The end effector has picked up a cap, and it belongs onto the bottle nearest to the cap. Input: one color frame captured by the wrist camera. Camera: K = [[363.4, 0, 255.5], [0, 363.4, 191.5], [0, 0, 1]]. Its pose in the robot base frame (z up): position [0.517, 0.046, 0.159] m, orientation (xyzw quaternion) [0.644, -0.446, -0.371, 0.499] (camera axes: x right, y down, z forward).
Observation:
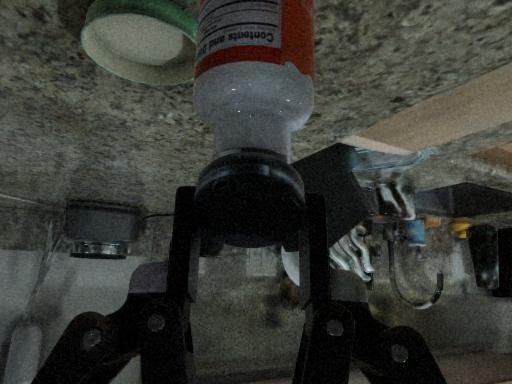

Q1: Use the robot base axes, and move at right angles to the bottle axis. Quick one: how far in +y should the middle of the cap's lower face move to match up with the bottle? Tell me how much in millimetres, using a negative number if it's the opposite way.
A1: -2.0
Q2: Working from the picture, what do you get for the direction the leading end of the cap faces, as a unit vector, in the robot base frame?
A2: [-0.43, -0.14, -0.89]
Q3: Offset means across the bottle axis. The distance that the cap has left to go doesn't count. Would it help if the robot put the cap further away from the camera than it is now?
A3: Yes
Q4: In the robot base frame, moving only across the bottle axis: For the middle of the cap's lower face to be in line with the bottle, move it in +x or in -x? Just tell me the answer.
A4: -x
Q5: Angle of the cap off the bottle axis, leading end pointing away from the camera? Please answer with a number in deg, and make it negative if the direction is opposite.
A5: 27.0
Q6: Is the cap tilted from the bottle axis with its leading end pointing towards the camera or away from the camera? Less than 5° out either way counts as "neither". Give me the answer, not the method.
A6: Away
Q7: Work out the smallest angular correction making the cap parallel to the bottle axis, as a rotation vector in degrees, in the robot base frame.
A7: [9, -26, 0]
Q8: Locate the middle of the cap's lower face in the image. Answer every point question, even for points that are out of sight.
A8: [250, 189]
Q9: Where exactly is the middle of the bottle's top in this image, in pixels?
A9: [251, 160]
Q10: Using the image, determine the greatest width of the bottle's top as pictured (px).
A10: 79 px
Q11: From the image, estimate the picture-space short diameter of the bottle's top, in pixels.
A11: 24 px
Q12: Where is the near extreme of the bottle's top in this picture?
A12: [251, 147]
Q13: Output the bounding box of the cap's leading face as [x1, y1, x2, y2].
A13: [196, 151, 303, 220]
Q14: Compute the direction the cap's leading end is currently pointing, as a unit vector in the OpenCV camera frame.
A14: [0.02, -0.77, 0.64]
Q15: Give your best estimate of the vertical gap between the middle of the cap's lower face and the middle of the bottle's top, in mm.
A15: 13.7 mm
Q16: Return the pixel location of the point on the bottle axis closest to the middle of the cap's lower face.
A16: [250, 193]
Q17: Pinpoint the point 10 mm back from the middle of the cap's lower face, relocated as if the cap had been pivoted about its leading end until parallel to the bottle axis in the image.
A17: [249, 216]
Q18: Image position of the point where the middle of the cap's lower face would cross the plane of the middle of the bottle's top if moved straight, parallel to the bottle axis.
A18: [251, 155]
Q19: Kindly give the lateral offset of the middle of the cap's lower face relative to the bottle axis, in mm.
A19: 6.6 mm
